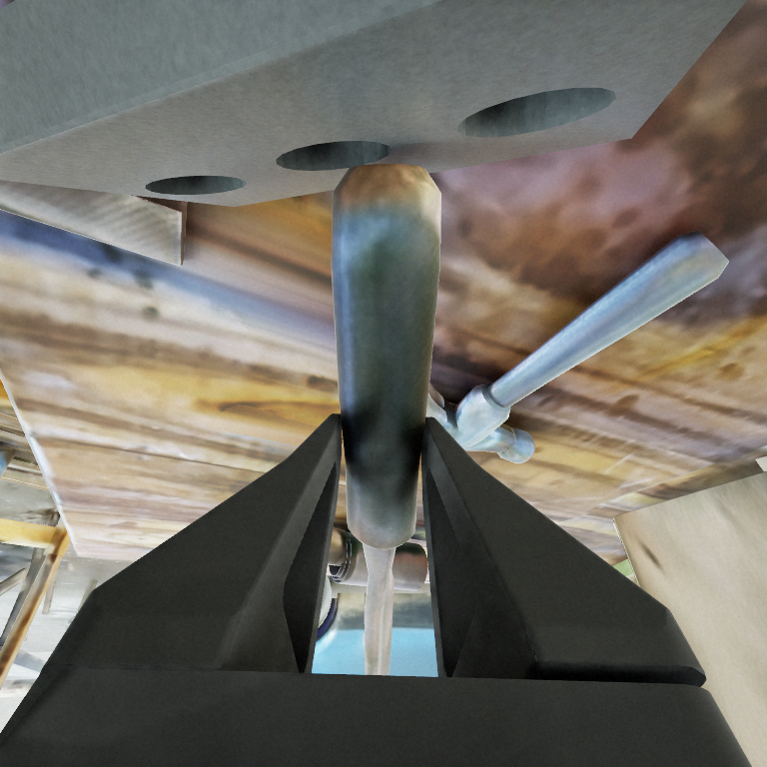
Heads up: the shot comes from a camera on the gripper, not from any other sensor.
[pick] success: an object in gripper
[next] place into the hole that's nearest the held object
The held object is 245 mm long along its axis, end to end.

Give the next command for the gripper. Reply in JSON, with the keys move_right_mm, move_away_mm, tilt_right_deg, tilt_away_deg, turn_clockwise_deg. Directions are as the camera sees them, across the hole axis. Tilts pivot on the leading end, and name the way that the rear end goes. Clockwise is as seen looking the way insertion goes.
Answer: {"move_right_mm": -12.3, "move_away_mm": 0.5, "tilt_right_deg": 6, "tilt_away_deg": -3, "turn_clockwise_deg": 0}

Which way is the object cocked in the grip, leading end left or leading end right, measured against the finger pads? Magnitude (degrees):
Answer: left, 1.2°

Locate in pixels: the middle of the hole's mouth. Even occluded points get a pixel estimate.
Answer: [333, 157]

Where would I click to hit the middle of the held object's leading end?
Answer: [386, 169]

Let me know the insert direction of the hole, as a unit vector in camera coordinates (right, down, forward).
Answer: [-0.09, -0.94, -0.32]

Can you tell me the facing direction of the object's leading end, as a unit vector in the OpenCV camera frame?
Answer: [0.01, -0.93, -0.37]

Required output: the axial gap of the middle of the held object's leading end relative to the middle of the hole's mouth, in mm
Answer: 3.6 mm

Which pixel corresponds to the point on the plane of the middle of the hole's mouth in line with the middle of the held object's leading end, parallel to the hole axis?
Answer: [385, 152]
